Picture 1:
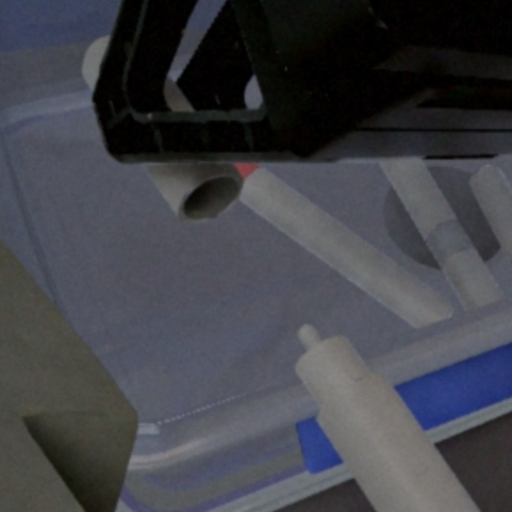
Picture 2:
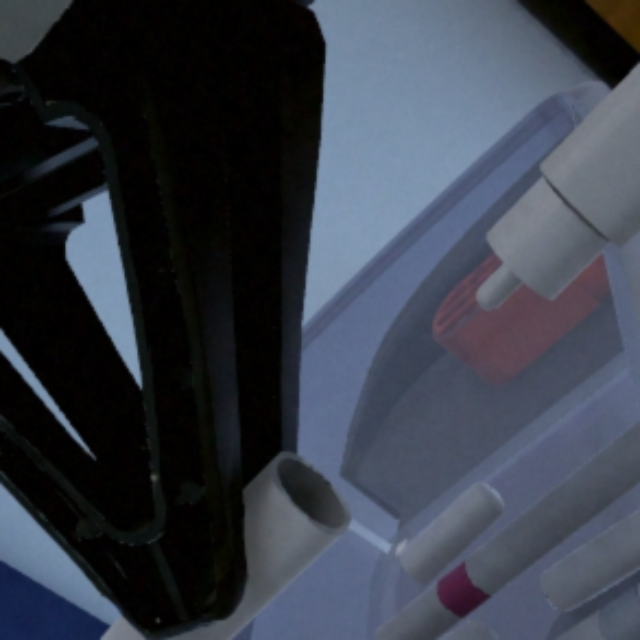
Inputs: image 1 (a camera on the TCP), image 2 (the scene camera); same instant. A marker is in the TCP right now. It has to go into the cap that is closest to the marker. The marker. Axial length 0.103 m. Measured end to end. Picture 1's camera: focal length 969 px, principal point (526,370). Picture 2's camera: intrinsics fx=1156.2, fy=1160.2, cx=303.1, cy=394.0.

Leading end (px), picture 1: (302,326)
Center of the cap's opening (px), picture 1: (211,198)
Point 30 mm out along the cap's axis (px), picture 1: (299,323)
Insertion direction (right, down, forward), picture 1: [-0.59, -0.78, 0.23]
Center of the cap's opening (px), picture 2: (311,492)
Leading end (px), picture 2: (480,305)
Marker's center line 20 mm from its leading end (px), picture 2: (612,175)
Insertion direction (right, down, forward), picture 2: [-0.65, 0.67, 0.37]
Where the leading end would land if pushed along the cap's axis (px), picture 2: (298,485)
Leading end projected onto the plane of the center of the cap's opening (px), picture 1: (208,192)
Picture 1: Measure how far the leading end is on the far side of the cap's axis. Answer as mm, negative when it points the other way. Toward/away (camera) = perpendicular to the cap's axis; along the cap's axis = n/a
-2
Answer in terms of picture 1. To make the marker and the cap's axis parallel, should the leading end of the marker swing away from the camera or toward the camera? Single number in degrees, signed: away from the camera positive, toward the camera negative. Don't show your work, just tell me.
-1
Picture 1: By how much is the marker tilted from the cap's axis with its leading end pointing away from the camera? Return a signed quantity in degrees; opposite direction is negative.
1
